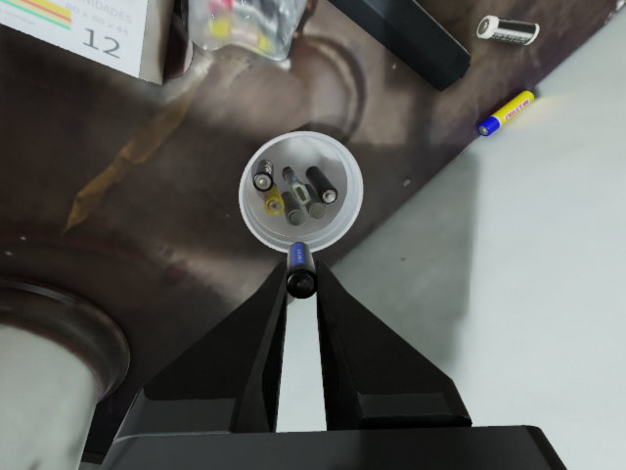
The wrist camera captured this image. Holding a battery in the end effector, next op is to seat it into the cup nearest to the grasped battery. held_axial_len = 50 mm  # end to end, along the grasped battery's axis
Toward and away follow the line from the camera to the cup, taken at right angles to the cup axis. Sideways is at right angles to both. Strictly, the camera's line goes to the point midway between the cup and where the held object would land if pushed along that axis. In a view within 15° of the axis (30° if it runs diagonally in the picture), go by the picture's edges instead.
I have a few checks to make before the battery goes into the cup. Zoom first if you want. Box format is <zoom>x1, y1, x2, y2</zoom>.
<zoom>110, 110, 440, 440</zoom>
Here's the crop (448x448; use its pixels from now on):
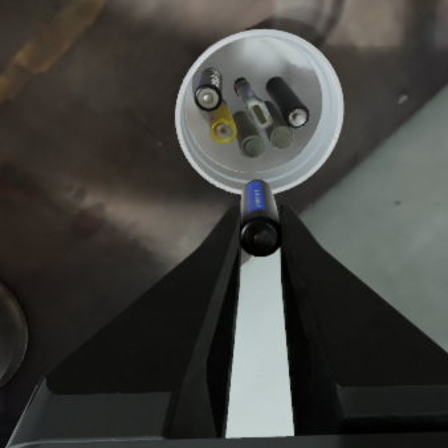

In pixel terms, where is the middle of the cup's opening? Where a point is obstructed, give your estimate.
[264, 121]

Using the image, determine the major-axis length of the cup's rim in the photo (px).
162 px

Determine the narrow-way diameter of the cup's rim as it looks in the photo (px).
152 px

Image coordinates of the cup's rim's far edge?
[291, 184]

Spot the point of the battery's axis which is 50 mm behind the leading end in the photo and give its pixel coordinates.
[261, 239]

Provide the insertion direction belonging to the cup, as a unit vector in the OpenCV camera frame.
[-0.22, -0.43, 0.88]

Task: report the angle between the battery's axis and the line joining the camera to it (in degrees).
17 degrees

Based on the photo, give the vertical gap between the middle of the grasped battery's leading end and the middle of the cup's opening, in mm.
21 mm

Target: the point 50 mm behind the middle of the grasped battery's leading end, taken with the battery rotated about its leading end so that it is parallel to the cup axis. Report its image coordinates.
[283, 268]

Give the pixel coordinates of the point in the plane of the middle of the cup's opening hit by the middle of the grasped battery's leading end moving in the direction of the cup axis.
[250, 174]

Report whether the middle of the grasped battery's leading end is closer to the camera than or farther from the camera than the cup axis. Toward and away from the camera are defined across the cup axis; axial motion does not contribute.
farther

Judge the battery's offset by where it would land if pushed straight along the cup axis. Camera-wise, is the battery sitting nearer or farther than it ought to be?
farther

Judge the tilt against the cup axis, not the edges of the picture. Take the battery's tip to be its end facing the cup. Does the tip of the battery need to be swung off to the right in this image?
No.

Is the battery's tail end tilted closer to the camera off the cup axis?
yes

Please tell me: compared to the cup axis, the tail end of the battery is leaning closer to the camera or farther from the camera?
closer
